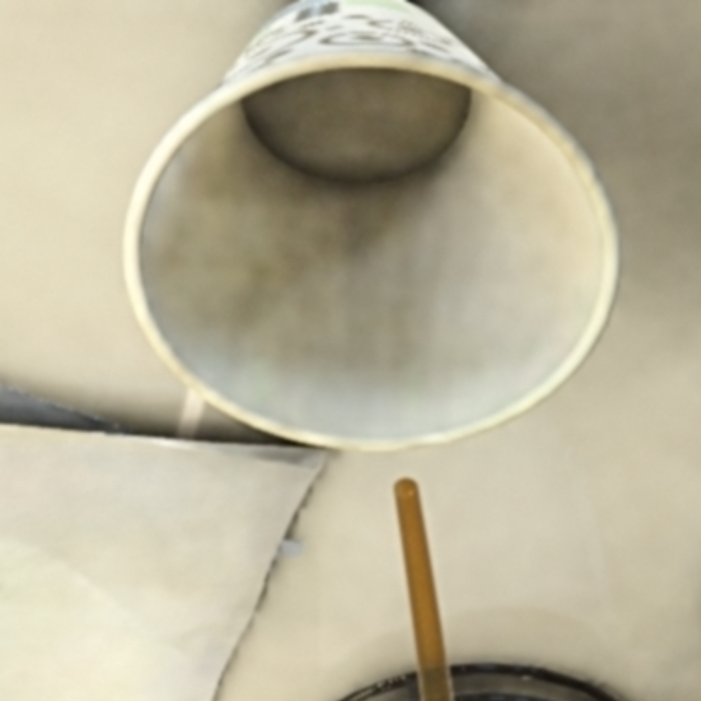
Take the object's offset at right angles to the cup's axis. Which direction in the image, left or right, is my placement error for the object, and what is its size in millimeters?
Right, 1.4 mm

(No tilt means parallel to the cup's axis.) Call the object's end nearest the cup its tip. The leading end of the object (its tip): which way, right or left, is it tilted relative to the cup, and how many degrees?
Left, 2°

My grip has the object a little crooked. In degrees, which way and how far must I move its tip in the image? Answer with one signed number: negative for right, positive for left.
-2°

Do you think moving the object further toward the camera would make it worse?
No

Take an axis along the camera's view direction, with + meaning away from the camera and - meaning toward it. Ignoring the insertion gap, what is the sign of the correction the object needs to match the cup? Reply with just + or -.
-

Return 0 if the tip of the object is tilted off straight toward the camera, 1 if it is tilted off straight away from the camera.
1
